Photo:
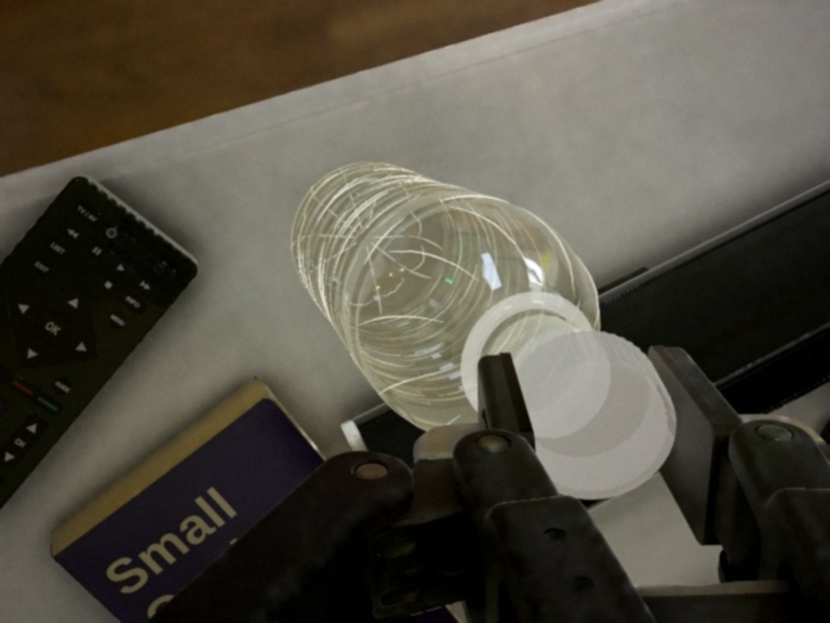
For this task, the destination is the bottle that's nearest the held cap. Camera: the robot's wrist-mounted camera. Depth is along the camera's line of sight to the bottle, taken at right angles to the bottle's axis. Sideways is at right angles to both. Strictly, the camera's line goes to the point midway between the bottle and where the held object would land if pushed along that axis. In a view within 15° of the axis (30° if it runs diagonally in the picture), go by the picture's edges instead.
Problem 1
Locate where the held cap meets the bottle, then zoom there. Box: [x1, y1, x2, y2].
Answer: [470, 280, 720, 530]
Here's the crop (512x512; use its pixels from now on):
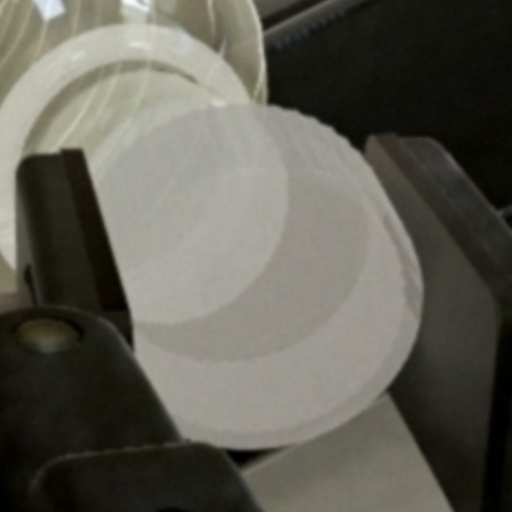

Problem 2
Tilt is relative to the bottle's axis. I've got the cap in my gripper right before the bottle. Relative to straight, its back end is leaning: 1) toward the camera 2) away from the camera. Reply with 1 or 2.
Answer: 1

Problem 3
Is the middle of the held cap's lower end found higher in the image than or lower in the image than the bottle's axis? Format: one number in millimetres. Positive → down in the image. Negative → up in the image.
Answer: -0.6

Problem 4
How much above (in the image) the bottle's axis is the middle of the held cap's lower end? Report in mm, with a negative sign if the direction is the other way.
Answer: 0.6

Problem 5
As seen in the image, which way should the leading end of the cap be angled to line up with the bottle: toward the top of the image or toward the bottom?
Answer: bottom

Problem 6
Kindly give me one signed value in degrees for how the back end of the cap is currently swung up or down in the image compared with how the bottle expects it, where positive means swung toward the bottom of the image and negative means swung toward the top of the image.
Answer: +15°

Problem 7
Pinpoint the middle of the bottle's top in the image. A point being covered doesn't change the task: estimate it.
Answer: [181, 212]

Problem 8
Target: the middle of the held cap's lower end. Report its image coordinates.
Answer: [232, 244]

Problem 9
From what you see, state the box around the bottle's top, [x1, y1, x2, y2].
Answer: [69, 96, 289, 324]

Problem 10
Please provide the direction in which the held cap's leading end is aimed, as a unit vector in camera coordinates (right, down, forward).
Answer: [0.00, -0.37, 0.93]

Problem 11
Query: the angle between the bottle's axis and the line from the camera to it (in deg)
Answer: 32 deg

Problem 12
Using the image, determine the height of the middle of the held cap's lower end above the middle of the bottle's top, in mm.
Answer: 10.6 mm

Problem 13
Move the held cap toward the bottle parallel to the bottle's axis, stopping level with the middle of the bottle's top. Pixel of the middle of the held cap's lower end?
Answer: [184, 208]

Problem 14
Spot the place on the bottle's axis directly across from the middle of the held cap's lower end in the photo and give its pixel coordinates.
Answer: [229, 249]

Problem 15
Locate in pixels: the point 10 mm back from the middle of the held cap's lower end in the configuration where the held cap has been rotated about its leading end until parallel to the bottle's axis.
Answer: [283, 282]
